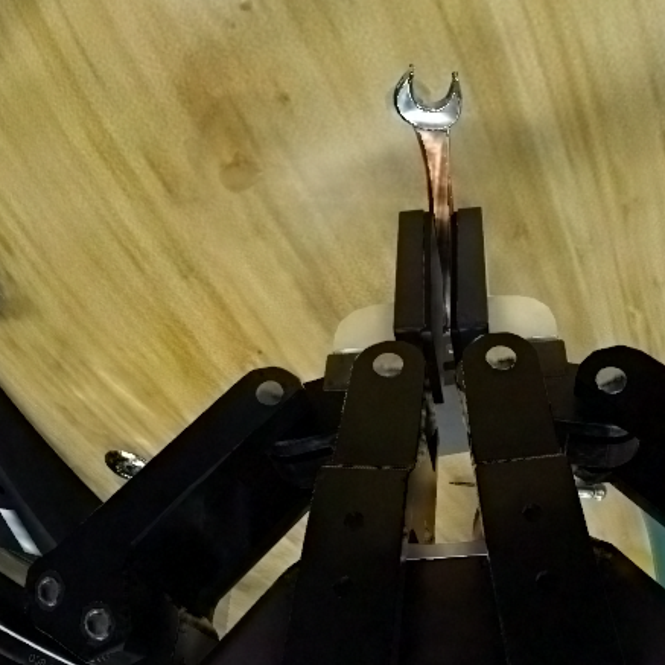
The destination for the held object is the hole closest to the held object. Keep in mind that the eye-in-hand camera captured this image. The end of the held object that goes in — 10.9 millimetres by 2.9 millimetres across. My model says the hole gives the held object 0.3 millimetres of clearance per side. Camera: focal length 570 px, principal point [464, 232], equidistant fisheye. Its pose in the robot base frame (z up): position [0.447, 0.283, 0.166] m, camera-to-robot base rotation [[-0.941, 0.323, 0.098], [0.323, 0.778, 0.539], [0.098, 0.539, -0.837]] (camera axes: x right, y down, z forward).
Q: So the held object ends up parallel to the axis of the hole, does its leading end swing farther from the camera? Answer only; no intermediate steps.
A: No

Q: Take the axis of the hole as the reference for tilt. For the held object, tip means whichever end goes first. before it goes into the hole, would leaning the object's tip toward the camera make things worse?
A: no

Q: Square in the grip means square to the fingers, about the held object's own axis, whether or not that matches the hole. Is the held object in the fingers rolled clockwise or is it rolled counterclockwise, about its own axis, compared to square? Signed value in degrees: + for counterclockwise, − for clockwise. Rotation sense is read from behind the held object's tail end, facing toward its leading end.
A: 1
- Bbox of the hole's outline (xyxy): [443, 356, 482, 370]

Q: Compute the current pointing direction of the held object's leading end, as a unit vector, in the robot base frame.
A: [0.23, 0.95, -0.19]
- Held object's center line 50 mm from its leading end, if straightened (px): [431, 200]

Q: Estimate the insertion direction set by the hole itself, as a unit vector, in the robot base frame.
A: [0.20, 0.98, 0.00]
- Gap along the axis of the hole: 5.0 mm
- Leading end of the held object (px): [460, 351]

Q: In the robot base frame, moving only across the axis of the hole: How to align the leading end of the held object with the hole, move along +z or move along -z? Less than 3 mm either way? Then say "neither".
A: neither

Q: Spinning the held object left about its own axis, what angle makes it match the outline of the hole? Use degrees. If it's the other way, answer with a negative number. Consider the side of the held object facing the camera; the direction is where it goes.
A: -3
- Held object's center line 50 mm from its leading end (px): [443, 224]
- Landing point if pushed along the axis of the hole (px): [463, 363]

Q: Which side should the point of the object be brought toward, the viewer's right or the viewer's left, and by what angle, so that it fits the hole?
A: The viewer's right, 2°

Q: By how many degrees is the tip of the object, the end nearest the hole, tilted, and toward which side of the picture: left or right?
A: 2° to the left
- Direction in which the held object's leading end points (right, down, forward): [0.07, 0.71, 0.70]

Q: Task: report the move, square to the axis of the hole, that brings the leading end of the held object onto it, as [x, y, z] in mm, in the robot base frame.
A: [0.1, 0.0, 0.1]
